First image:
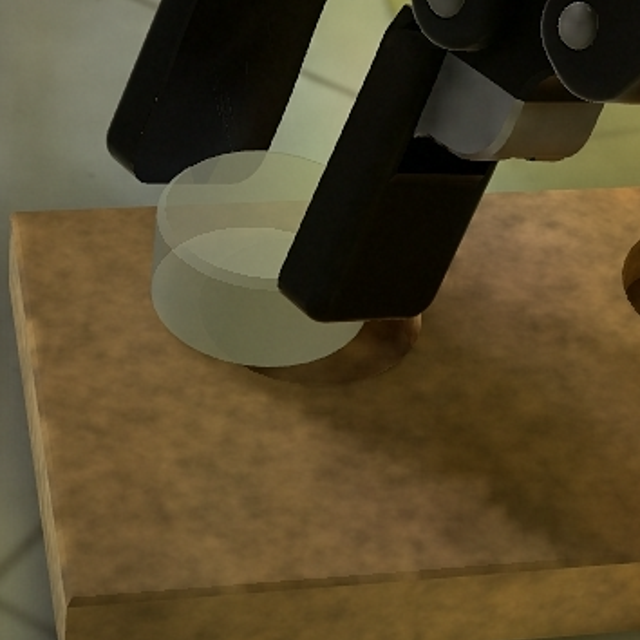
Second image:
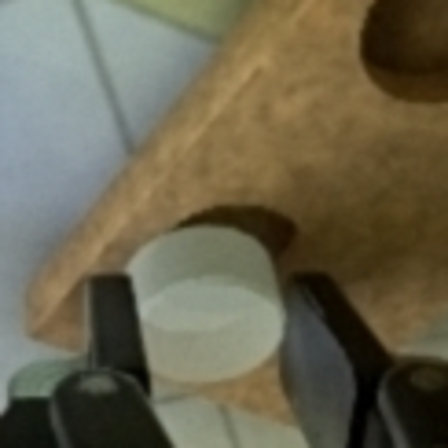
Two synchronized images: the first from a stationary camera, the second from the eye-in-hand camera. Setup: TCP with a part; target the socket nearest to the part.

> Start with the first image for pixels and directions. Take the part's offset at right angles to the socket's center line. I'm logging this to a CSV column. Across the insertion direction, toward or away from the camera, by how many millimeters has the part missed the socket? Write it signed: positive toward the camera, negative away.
-0.9
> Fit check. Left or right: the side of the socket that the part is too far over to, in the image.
Left
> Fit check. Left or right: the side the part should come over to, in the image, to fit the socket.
Right
